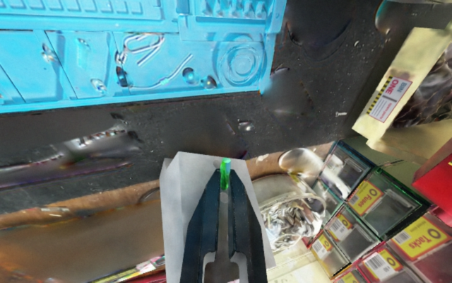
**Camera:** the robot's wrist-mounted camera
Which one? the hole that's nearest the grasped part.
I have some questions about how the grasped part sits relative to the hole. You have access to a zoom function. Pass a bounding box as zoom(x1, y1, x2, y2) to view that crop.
zoom(170, 130, 270, 230)
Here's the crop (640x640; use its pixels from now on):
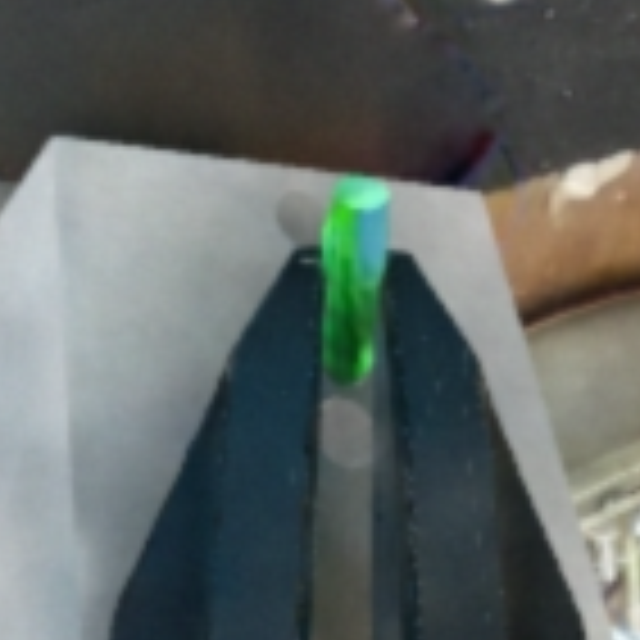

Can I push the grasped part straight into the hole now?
Not yet. Tilt the grasped part's rear end 30° toward the bottom of the picture and 7° away from the viewer, pivoting on its leading end. Move the grasped part 6.0 mm toward the bottom of the picture and 7.1 mm away from the viewer. Then slide it straight in.

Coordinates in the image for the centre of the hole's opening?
[346, 432]

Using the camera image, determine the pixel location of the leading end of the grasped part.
[343, 372]

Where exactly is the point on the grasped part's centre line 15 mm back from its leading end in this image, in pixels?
[355, 275]

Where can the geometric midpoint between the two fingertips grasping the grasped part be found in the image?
[350, 258]

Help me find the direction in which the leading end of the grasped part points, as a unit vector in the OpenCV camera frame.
[-0.10, 0.85, 0.52]

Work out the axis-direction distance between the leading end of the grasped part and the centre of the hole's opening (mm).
14.6

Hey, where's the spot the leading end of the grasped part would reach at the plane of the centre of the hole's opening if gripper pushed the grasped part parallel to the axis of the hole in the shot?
[282, 418]

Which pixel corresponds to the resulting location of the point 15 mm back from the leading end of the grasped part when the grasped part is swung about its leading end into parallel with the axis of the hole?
[414, 318]

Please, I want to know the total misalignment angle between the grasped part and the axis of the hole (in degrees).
31
